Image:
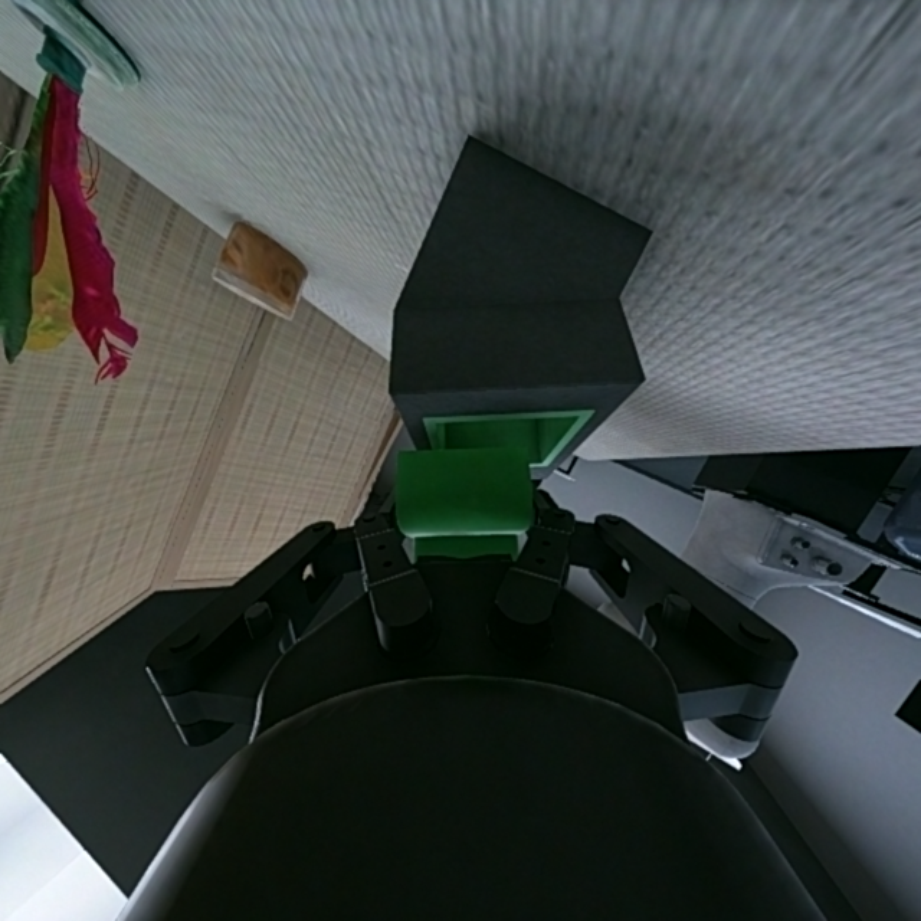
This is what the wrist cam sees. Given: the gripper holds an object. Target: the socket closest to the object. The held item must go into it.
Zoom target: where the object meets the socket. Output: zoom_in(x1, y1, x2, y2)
zoom_in(310, 360, 650, 700)
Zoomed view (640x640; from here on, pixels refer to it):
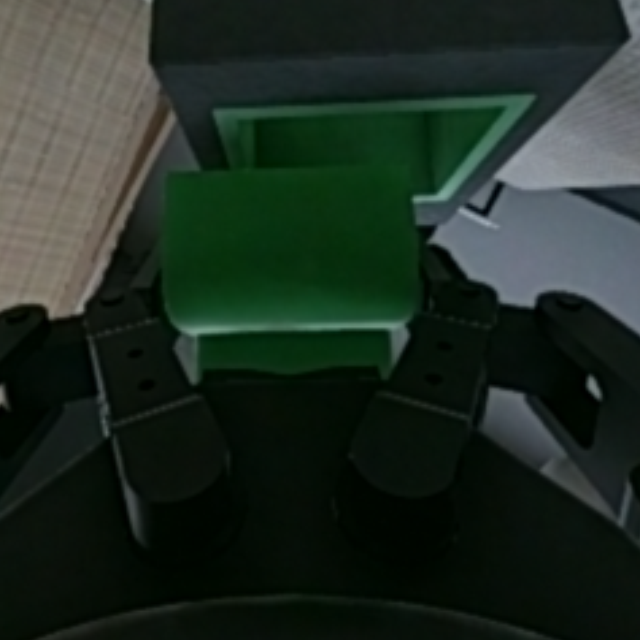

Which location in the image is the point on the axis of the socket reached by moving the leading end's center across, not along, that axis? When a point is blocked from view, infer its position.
[358, 191]

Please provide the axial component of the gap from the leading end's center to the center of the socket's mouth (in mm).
8.2 mm

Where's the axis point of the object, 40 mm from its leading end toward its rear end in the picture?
[292, 340]

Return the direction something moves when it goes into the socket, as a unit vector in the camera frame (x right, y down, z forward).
[-0.04, -0.94, 0.34]

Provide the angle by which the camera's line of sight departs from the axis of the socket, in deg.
67.9°

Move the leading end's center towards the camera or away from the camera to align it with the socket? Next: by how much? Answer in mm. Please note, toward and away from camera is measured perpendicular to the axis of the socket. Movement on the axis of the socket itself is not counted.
Towards, 10.4 mm

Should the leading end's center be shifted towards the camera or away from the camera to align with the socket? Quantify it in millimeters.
Towards, 10.4 mm

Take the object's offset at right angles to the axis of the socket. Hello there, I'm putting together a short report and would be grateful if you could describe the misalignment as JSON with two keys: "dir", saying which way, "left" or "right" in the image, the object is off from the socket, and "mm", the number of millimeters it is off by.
{"dir": "left", "mm": 21.2}

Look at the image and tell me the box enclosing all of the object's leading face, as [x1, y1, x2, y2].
[163, 163, 410, 236]

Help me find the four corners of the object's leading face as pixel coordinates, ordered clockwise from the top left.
[163, 171], [410, 163], [375, 231], [206, 236]

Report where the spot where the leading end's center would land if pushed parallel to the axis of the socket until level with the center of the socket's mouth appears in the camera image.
[287, 182]

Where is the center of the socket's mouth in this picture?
[355, 165]

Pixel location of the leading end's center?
[288, 207]

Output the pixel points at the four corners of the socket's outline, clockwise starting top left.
[233, 118], [508, 106], [437, 196], [255, 204]

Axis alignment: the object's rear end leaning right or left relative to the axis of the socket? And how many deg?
Left, 0.9°

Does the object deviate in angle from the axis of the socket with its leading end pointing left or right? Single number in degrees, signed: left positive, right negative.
-0.9

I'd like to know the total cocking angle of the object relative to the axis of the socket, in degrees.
1.1°
